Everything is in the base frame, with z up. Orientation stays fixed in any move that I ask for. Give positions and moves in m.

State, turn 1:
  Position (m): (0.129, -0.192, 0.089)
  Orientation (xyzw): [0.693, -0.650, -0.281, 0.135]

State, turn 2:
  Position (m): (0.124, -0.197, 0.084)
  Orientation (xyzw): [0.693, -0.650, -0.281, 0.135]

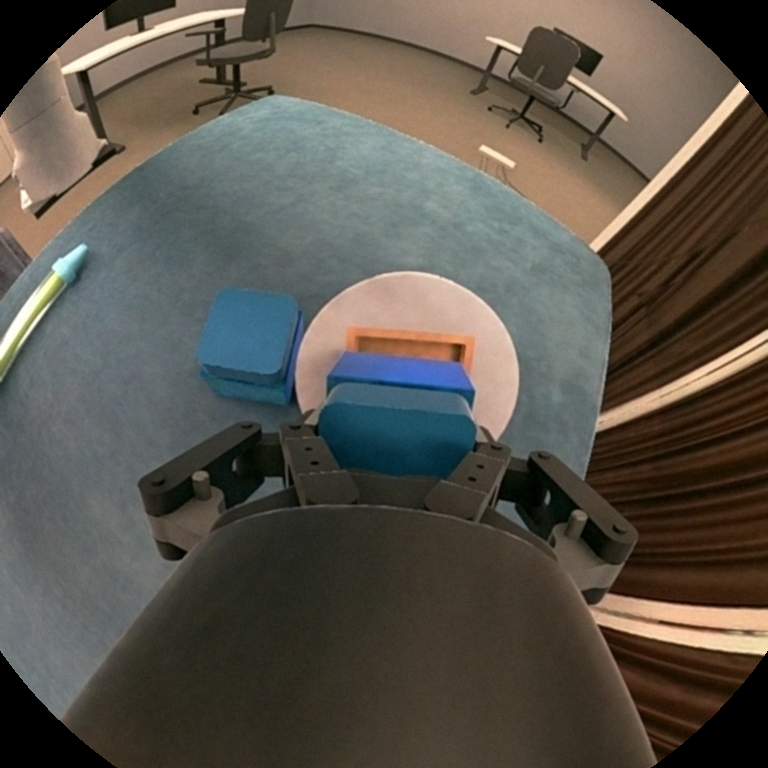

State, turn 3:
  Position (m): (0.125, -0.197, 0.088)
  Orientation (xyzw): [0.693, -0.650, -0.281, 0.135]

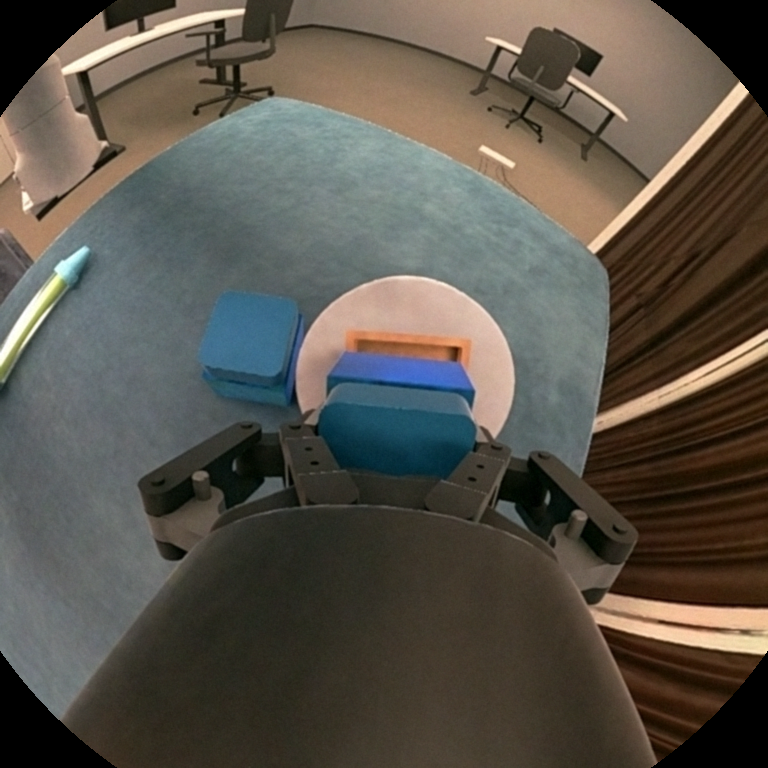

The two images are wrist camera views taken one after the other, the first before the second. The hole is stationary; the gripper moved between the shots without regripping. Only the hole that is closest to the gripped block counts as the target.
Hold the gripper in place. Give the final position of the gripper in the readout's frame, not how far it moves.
(0.125, -0.197, 0.088)
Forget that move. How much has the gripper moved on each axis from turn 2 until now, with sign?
(0.001, 0.000, 0.004)
